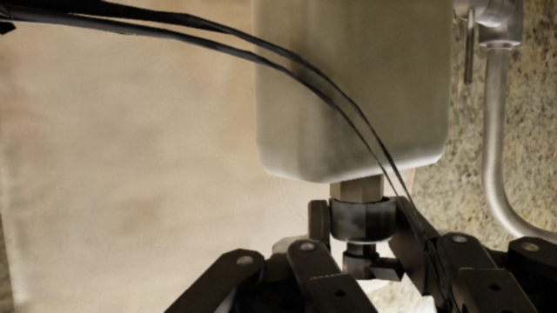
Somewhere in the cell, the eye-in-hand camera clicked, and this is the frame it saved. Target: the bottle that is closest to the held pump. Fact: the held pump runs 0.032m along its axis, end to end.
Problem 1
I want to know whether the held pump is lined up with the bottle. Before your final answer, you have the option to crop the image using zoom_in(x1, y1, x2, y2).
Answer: zoom_in(300, 160, 430, 290)
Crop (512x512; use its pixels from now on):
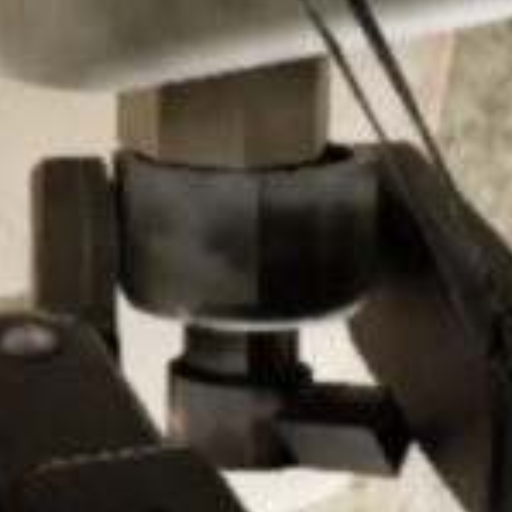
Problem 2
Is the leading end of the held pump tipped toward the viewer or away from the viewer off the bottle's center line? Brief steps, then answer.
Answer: Leading end at (242, 147)
30 mm back along its center line: (238, 445)
If it were straight, that would be at (236, 434)
The difference has a component of 11.5 px toward the viewer
At about 4.35 px/mm, that's 11.5 / 4.35 = 2.6 mm
Its rear end leans asin(2.6 / 30) = 5° that way, so its leading end points away from the viewer
So: away
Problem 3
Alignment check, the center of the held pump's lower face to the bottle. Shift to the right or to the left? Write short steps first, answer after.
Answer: Leading end at (242, 147), bottle at (222, 141)
Gap along the axis ≈ 2.1 mm
Pushed straight on, it lands at (242, 127)
Its miss has a component of 20.1 px to the right
Scale that way ≈ 10.63 px/mm
Offset = 20.1 / 10.63 = 1.9 mm
So: left
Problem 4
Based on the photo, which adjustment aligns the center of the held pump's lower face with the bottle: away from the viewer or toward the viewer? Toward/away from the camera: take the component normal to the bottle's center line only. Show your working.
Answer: Leading end at (242, 147), bottle at (222, 141)
Gap along the axis ≈ 2.1 mm
Pushed straight on, it lands at (242, 127)
Its miss has a component of 14.3 px away from the viewer
Scale that way ≈ 2.61 px/mm
Offset = 14.3 / 2.61 = 5.5 mm
So: toward
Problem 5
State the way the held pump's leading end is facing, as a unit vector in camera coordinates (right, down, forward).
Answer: [0.00, -1.00, -0.08]
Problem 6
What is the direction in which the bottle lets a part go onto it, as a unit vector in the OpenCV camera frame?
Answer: [-0.01, -0.99, -0.16]
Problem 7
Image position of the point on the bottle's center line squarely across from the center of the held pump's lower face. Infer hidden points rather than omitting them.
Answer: (222, 162)
